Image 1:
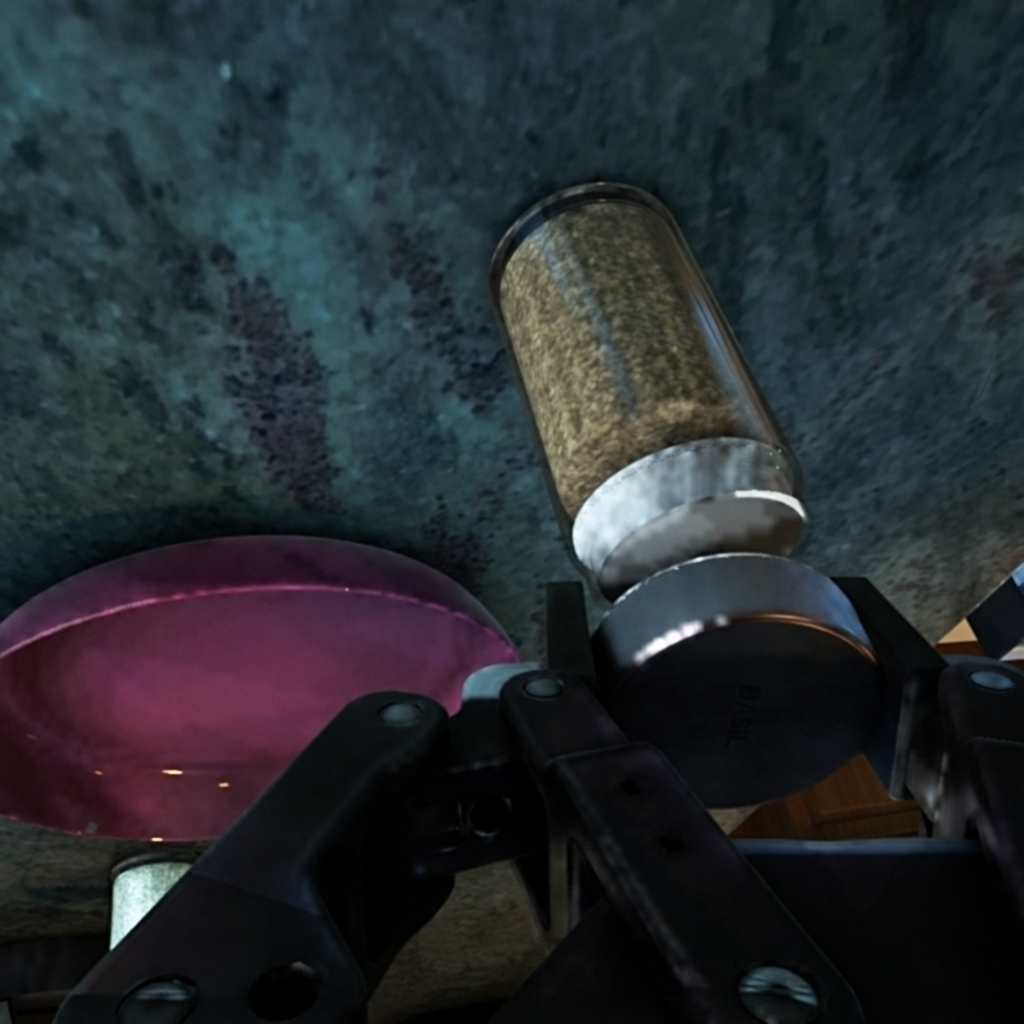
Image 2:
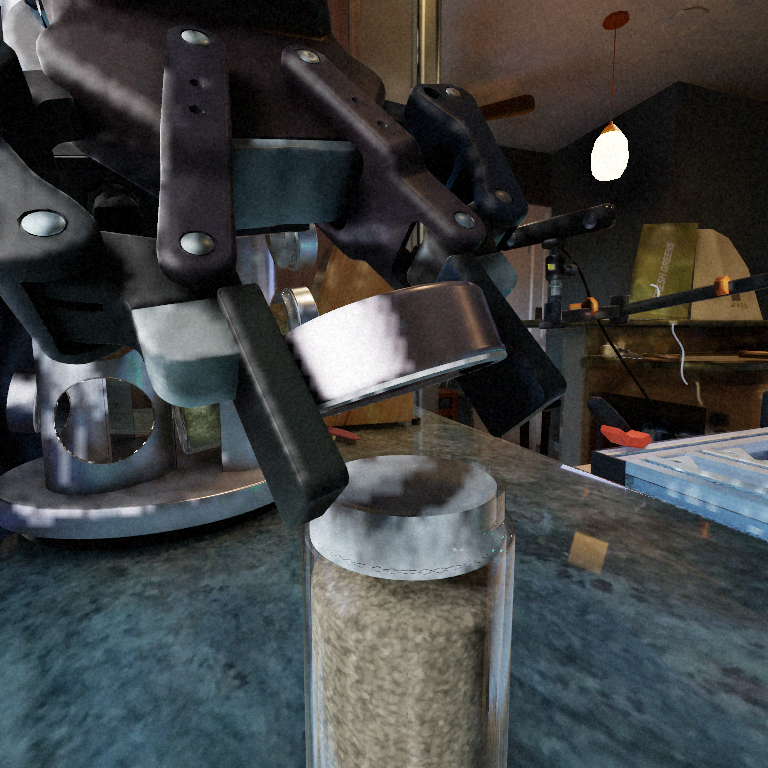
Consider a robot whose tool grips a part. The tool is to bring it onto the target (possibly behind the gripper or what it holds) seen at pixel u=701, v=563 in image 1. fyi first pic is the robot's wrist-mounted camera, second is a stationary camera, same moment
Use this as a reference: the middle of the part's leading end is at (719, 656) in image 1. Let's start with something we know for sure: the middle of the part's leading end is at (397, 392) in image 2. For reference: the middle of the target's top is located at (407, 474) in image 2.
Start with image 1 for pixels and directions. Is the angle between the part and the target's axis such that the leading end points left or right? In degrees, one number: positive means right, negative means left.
3

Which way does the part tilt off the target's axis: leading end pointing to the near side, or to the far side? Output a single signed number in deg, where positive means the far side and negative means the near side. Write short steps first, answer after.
If it were straight, the part would be seen about 67° from end-on
It's seen about 48° from end-on
Its rear end leans 67 - 48 = 19° to the near side, so its leading end points to the far side
Answer: 19

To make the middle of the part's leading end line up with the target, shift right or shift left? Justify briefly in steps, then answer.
Leading end at (719, 656), target at (701, 563)
Gap along the axis ≈ 17.5 mm
Pushed straight on, it lands at (685, 568)
Its miss has a component of 16.7 px left
Scale that way ≈ 5.82 px/mm
Offset = 16.7 / 5.82 = 2.9 mm
Answer: Right
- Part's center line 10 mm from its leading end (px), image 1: (732, 703)
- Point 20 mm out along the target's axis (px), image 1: (741, 665)
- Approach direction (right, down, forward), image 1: [-0.20, -0.79, 0.58]
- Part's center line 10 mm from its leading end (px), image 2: (382, 345)
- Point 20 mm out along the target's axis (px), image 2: (406, 379)
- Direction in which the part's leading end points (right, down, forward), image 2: [0.30, 0.95, -0.07]
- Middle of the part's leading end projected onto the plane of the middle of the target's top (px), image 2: (397, 477)

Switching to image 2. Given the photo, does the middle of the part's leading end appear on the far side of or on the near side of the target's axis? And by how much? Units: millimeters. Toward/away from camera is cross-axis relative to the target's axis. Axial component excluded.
2.1 mm to the near side
